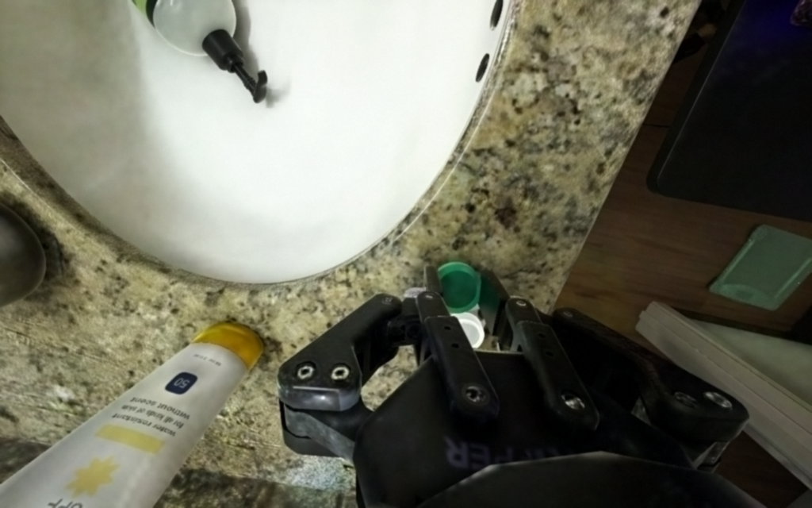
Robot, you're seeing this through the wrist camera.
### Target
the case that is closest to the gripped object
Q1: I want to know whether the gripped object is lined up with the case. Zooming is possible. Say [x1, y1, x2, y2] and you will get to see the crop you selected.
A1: [360, 200, 490, 330]
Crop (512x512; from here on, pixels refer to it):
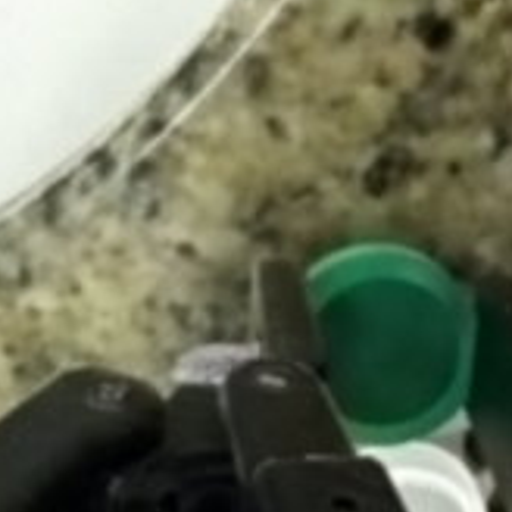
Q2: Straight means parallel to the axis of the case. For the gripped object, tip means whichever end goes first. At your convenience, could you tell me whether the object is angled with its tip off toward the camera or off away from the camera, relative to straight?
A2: Away
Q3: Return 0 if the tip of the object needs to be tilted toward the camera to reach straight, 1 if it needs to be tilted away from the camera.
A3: 0
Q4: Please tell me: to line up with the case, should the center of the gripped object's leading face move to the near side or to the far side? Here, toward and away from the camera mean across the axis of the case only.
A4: far side
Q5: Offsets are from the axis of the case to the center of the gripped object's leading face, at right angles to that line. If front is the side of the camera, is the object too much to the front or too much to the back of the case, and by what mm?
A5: Too much to the front, 19 mm.
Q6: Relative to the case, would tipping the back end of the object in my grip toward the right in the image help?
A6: No
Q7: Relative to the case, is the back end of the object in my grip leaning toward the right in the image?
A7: Yes
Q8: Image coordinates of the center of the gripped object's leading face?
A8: [373, 336]
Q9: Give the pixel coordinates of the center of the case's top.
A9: [432, 377]
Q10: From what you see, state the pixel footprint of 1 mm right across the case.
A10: 5.7
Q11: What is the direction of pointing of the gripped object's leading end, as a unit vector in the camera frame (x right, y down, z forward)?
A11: [0.01, -0.15, 0.99]
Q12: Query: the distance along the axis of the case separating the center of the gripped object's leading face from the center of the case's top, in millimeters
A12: 14 mm
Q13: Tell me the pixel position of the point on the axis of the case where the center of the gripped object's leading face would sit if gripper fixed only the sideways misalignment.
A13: [446, 418]
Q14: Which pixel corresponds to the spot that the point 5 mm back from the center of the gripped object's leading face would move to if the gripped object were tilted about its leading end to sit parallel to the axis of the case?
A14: [377, 352]
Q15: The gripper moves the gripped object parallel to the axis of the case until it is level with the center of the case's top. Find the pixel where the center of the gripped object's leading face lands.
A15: [362, 299]
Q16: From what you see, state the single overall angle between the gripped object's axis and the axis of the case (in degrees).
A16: 13 degrees
